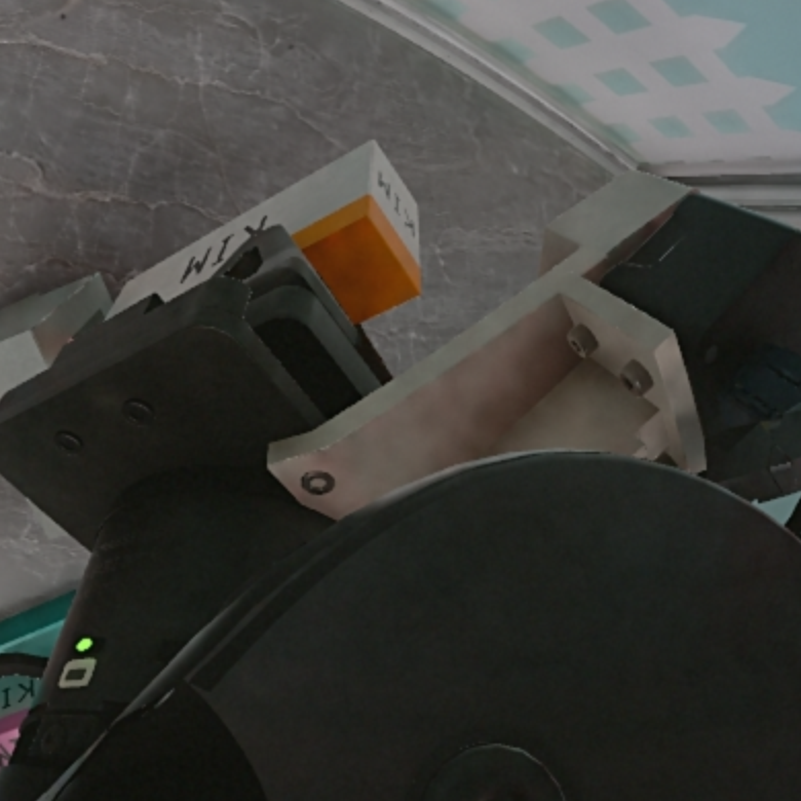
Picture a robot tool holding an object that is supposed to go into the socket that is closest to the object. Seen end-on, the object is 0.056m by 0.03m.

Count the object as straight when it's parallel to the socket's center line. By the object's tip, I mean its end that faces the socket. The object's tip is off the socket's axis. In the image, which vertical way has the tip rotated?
Down
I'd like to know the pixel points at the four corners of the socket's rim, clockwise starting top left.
(100, 307), (132, 377), (98, 437), (57, 352)
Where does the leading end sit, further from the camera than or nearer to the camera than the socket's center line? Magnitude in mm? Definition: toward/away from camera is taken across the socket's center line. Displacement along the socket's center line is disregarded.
Hard to tell from this view: probably between 2 mm nearer and 8 mm further. I'd look again from closer, or from another side.
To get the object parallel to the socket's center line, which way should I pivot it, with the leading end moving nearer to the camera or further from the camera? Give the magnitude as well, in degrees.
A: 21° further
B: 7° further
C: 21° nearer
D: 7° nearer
C
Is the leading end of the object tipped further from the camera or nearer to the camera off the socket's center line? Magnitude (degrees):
Further, 21°
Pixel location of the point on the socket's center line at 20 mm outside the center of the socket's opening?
(144, 350)
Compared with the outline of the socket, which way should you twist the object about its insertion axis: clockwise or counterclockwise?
Twist it clockwise.
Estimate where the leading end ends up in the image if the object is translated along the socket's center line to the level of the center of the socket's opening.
(100, 358)
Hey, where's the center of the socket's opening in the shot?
(99, 366)
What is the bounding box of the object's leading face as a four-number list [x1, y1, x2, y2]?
[74, 282, 170, 423]
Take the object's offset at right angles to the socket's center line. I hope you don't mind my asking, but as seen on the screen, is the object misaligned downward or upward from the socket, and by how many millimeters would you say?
Upward, 3 mm
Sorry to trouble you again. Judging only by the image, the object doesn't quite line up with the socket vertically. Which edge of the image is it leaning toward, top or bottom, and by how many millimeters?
Top, 3 mm
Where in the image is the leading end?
(127, 349)
